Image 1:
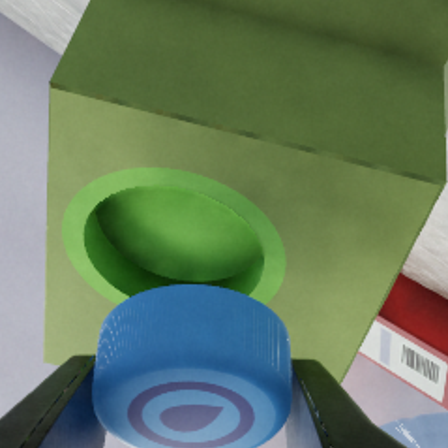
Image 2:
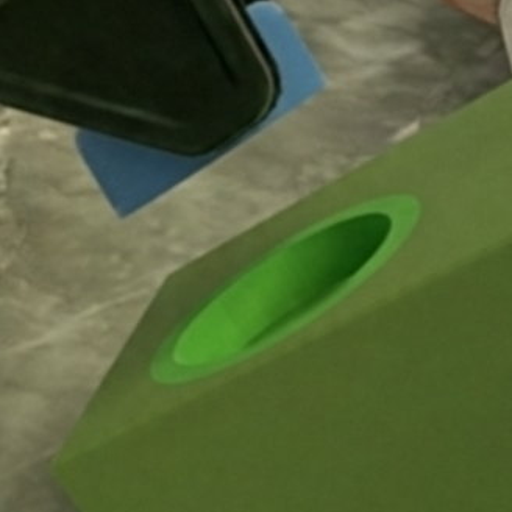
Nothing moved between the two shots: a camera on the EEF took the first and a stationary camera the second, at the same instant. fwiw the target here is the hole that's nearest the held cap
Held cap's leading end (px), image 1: (195, 346)
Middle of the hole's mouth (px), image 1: (173, 254)
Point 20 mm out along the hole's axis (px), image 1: (150, 339)
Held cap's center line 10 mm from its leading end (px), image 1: (192, 395)
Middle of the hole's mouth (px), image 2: (278, 287)
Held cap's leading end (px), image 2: (221, 153)
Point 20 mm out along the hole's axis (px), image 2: (198, 167)
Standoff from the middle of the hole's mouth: 19 mm
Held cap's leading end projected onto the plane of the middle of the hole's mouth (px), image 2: (293, 262)
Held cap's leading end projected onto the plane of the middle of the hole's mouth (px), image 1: (212, 266)
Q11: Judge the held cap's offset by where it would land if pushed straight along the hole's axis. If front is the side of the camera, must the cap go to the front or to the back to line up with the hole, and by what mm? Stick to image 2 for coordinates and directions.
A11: To the front, 7 mm.
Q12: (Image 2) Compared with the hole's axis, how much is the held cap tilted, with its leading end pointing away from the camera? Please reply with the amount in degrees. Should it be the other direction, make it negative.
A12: -7.4
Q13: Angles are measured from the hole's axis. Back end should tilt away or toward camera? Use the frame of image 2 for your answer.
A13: toward
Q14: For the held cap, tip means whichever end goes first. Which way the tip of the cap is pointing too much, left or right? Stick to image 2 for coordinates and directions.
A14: It points too much to the left.
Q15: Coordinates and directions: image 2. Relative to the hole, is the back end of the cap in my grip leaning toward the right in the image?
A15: Yes
